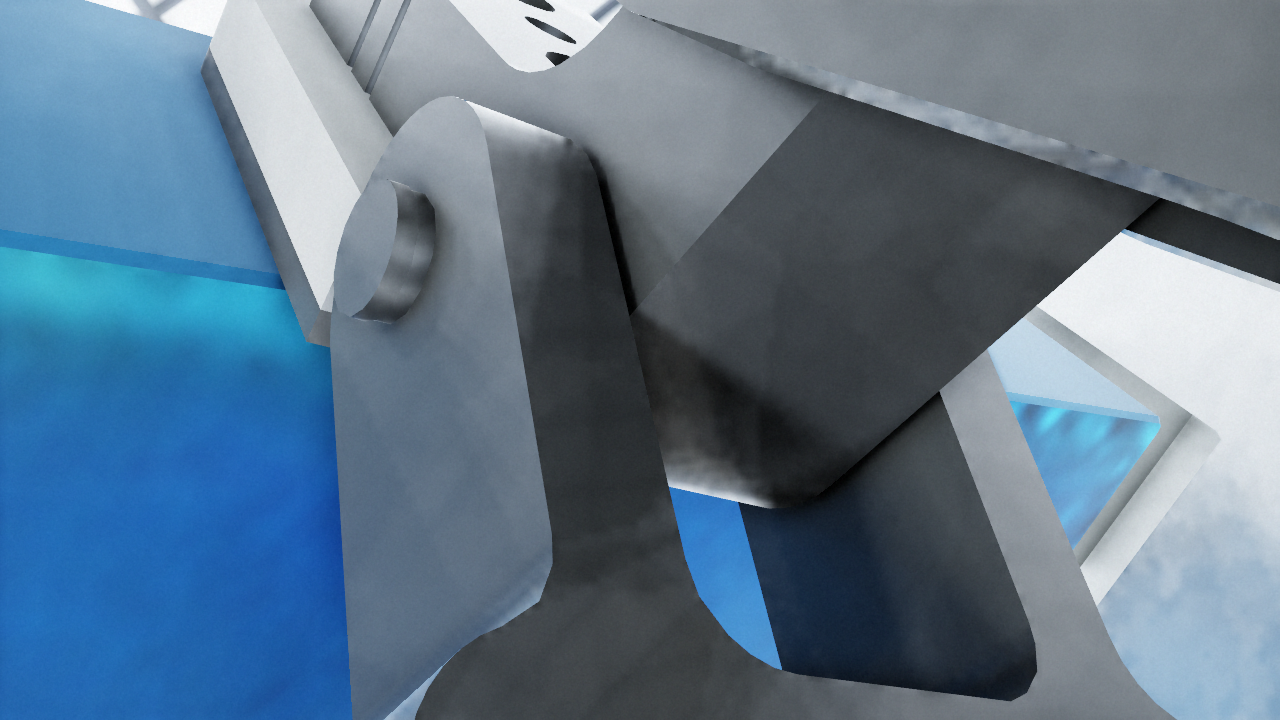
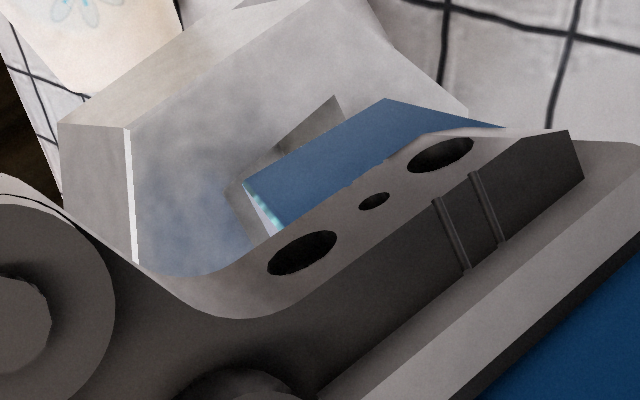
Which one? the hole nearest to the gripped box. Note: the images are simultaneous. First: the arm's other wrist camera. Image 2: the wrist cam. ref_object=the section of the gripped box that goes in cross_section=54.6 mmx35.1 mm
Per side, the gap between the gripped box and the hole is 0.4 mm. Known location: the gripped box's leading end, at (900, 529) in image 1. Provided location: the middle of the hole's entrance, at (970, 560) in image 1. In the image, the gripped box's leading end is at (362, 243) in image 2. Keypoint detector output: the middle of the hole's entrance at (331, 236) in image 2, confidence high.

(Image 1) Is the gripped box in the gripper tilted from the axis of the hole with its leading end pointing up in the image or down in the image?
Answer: Up
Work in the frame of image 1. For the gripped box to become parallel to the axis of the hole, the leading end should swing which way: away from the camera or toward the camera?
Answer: Toward
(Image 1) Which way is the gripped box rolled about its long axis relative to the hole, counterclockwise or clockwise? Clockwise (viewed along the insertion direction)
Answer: Clockwise
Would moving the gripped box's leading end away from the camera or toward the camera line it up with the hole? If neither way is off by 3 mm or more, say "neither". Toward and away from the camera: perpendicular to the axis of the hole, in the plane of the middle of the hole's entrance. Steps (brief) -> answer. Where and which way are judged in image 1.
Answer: Image 1: leading end at (900, 529), hole at (970, 560)
Image 2: leading end at (362, 243), hole at (331, 236)
Let g be the gap along the axis, d the offset away from image 1's camera, and s the offset downward in image 1
s ≈ 0.0 mm
In image 1 it looks 8.1 mm out along the axis: 0.73 g + 0.69 d = 8.1
In image 2 it looks -0.2 mm across the axis (down is positive): -0.92 d - 0.4 s = -0.2
Solving: g = 10.9 mm, d = 0.2 mm
So: neither
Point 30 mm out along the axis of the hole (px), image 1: (770, 473)
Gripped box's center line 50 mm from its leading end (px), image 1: (572, 529)
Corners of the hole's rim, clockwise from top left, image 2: (217, 185), (334, 94), (420, 275), (328, 371)
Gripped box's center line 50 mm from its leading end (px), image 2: (465, 336)
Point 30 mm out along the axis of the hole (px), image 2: (423, 259)
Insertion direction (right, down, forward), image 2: [-0.60, -0.11, 0.79]
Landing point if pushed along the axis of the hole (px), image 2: (331, 235)
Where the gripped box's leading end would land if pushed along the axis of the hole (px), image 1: (969, 559)
